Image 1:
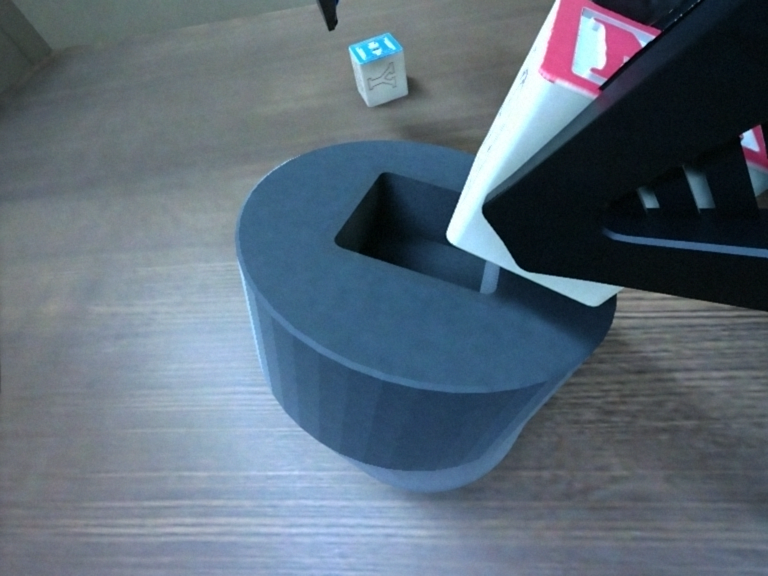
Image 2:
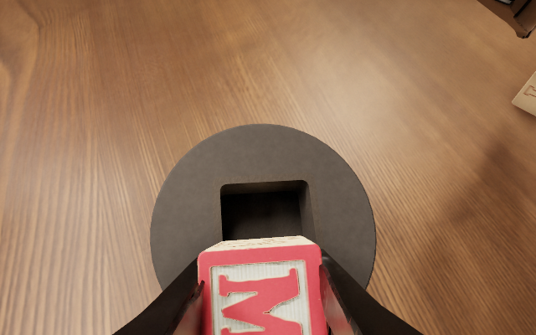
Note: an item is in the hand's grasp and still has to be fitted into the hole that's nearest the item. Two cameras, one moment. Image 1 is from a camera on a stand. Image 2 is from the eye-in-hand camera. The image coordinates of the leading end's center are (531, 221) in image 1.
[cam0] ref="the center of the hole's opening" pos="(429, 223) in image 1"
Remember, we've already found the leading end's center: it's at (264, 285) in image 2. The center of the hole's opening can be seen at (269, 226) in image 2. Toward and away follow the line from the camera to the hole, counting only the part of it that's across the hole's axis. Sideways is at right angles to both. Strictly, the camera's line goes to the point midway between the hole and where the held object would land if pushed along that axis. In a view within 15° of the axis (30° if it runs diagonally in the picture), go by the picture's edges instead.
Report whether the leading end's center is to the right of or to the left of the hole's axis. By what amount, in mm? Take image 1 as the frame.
Right, 20.2 mm
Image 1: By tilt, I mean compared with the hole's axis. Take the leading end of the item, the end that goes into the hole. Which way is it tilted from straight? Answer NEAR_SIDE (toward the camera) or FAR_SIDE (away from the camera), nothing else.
FAR_SIDE
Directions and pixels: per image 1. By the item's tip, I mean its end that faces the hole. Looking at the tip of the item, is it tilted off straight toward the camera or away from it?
Away
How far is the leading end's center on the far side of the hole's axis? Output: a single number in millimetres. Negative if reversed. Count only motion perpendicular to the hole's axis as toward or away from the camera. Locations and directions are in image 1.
-4.0
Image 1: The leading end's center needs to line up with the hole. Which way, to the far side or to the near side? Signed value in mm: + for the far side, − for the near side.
4.0
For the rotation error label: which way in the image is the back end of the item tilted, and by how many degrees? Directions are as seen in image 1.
Right, 9°
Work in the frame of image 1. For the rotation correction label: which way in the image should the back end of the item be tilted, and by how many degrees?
Left, 9°
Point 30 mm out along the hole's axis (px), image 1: (466, 86)
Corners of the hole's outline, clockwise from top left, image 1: (383, 170), (509, 206), (494, 297), (329, 244)
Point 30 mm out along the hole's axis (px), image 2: (284, 213)
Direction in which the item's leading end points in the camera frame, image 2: [0.00, 0.15, 0.99]
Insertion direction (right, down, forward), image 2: [-0.15, 0.31, 0.94]
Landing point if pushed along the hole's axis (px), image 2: (260, 283)
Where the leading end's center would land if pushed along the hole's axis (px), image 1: (511, 261)
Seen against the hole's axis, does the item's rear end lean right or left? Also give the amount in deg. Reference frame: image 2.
Left, 9°
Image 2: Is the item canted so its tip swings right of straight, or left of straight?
Right
